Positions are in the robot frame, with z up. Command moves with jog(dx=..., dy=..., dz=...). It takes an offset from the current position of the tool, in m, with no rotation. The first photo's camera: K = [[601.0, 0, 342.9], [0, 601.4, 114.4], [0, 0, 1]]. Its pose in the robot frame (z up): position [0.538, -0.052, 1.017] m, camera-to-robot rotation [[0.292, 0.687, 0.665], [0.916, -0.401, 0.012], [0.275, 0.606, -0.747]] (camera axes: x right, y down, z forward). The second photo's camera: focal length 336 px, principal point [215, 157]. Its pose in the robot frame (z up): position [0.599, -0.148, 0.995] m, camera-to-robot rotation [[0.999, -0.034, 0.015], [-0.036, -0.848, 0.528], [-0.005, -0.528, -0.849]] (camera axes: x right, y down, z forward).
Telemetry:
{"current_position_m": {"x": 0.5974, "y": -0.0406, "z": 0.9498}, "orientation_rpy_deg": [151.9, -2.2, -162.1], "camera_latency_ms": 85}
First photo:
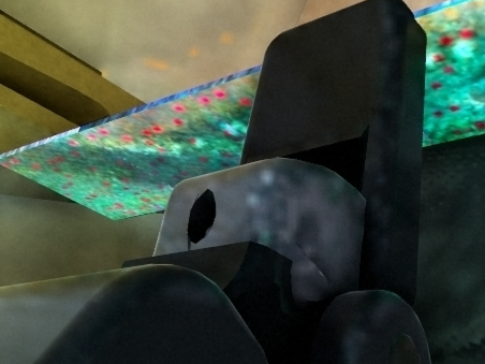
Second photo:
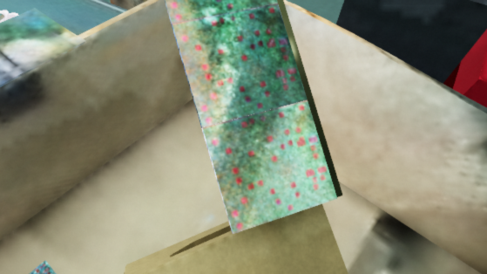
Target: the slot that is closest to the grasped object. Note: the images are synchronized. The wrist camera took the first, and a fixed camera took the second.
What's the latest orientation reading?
[151.9, -2.2, -162.1]
